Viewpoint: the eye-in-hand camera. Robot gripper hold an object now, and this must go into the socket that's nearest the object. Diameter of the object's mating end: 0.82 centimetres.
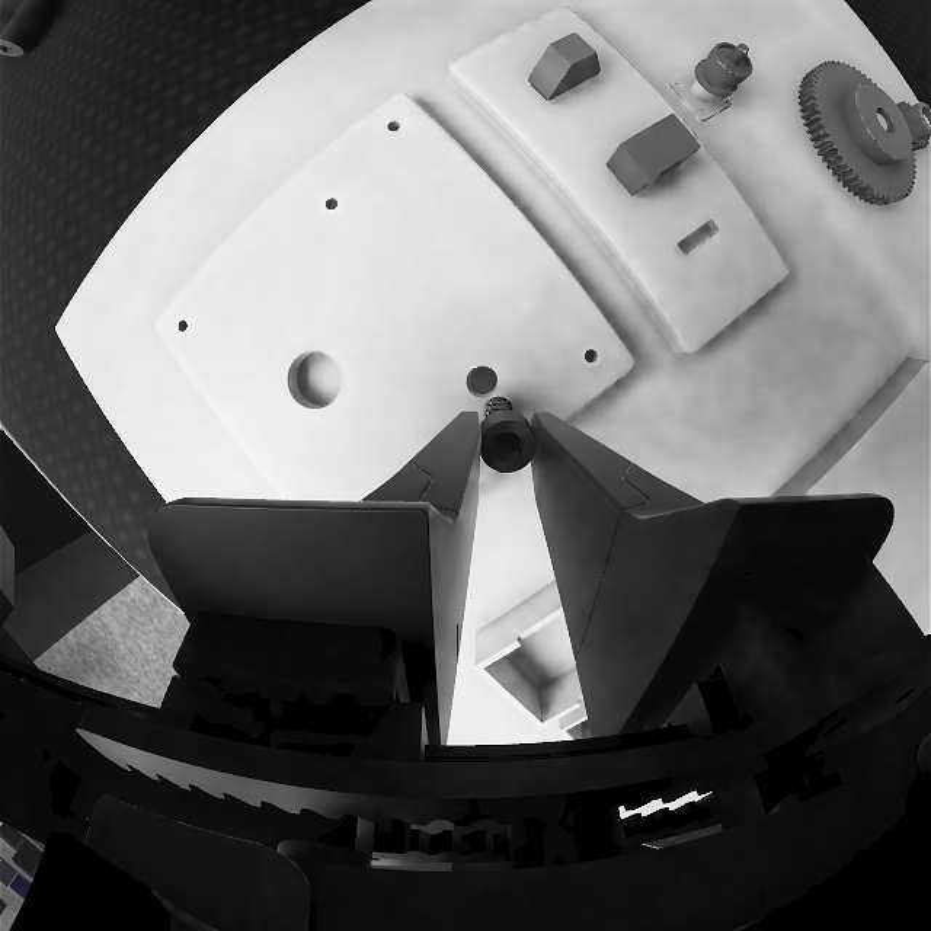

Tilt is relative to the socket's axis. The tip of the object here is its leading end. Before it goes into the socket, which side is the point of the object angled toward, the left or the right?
It's angled toward the left.

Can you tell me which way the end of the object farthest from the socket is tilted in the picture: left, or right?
Right

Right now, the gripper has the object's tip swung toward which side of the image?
Left

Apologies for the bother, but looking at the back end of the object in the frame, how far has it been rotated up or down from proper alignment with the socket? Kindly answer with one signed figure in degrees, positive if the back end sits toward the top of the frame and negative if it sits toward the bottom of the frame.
-10°

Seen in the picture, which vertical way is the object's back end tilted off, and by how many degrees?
Down, 10°

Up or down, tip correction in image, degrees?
Down 10°

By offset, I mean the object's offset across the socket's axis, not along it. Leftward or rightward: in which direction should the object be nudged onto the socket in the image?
Leftward

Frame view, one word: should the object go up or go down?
up

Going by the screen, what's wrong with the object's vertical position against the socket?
It's low
